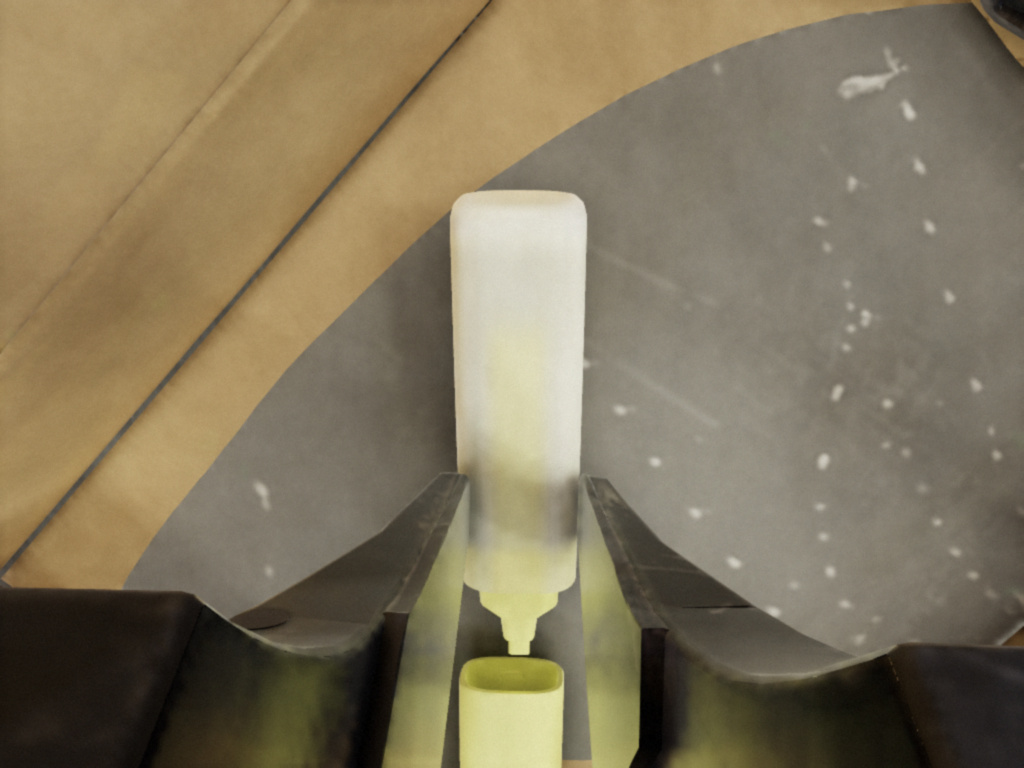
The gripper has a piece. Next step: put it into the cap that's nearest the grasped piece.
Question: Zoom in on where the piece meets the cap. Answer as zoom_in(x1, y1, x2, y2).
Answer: zoom_in(400, 470, 650, 720)
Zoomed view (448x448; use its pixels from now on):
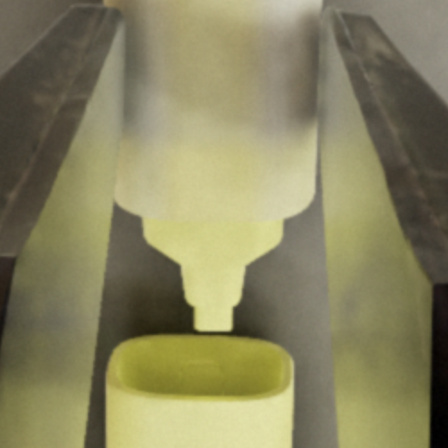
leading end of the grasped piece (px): [213, 327]
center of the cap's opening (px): [200, 366]
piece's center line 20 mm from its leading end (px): [213, 198]
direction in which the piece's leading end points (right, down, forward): [0.00, 0.91, 0.42]
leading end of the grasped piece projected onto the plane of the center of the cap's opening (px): [212, 384]
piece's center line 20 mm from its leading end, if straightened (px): [215, 173]
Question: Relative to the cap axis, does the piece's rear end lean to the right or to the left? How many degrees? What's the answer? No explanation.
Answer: left, 0.6°
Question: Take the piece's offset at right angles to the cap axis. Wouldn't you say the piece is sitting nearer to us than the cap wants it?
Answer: Yes
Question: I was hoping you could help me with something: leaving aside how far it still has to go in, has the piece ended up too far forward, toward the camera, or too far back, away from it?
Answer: forward
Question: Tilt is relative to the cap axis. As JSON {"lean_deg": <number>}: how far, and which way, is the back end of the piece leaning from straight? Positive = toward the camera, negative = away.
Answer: {"lean_deg": 15.8}
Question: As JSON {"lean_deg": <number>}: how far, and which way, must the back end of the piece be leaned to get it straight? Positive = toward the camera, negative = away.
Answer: {"lean_deg": -15.8}
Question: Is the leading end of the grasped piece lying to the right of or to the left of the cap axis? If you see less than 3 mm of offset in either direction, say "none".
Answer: none
